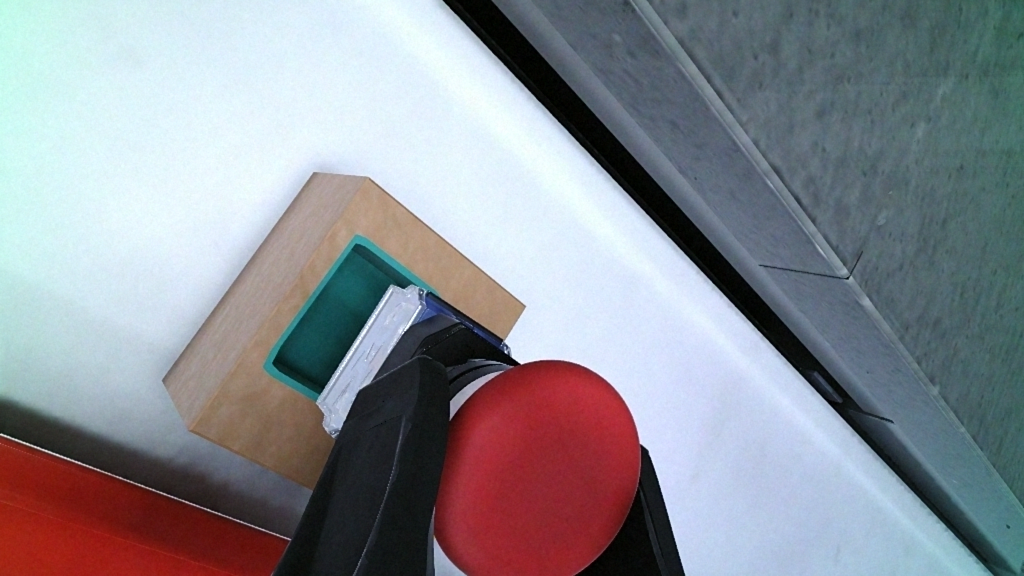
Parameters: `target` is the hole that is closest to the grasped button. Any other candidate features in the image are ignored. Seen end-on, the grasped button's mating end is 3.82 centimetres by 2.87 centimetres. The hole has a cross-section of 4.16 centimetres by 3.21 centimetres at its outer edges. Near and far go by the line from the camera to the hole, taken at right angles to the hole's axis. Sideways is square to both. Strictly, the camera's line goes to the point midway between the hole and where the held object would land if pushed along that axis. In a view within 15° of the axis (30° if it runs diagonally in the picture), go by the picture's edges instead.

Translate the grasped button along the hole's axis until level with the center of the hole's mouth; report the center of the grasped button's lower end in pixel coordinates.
[351, 339]
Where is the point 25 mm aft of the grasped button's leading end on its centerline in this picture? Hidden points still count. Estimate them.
[437, 398]
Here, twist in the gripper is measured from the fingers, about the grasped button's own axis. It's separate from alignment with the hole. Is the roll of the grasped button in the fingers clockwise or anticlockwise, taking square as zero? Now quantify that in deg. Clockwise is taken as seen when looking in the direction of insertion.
Clockwise, 6°
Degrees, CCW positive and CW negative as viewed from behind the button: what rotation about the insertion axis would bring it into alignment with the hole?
-3°
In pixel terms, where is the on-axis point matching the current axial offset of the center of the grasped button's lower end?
[407, 359]
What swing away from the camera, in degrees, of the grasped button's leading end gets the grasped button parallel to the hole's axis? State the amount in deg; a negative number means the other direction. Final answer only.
-6
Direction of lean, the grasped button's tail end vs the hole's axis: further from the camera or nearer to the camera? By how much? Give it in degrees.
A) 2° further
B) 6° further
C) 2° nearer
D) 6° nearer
D
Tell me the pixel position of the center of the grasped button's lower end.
[400, 369]
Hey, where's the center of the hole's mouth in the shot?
[357, 330]
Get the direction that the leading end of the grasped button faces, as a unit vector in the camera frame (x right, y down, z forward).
[-0.46, -0.15, 0.88]
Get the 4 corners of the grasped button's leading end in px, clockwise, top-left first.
[391, 283], [478, 339], [409, 451], [314, 402]
